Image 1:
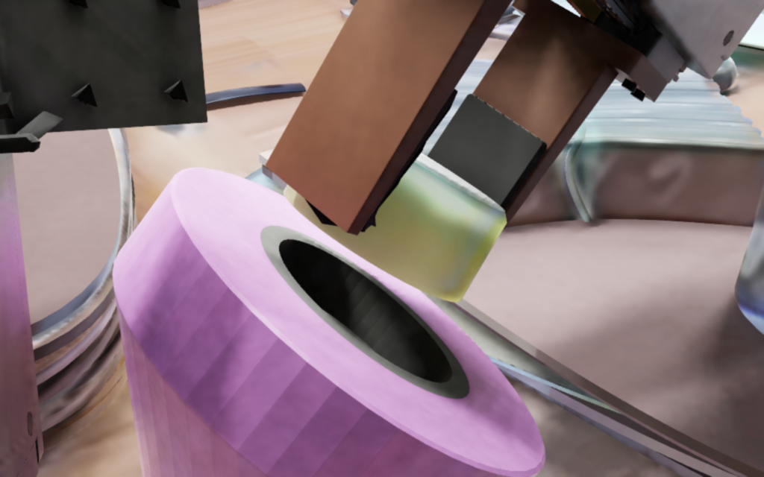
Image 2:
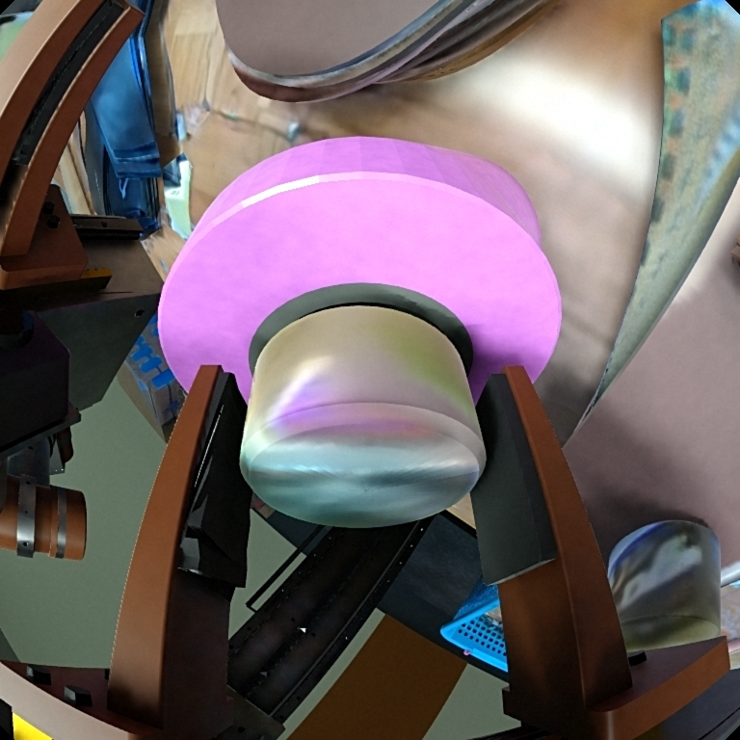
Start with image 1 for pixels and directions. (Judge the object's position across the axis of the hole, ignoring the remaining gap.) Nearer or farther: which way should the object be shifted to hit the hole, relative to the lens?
Nearer
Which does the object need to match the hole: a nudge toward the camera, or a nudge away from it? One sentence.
It needs a nudge toward the camera.
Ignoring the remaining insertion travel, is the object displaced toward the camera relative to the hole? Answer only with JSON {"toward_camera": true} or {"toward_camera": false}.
{"toward_camera": false}
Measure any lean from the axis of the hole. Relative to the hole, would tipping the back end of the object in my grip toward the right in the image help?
Yes
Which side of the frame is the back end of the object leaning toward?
Left
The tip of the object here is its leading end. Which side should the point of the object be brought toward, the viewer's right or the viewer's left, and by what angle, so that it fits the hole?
The viewer's left, 6°
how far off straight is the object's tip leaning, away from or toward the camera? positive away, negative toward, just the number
-3°
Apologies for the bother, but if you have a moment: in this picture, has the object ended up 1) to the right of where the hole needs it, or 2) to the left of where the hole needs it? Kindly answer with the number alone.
2
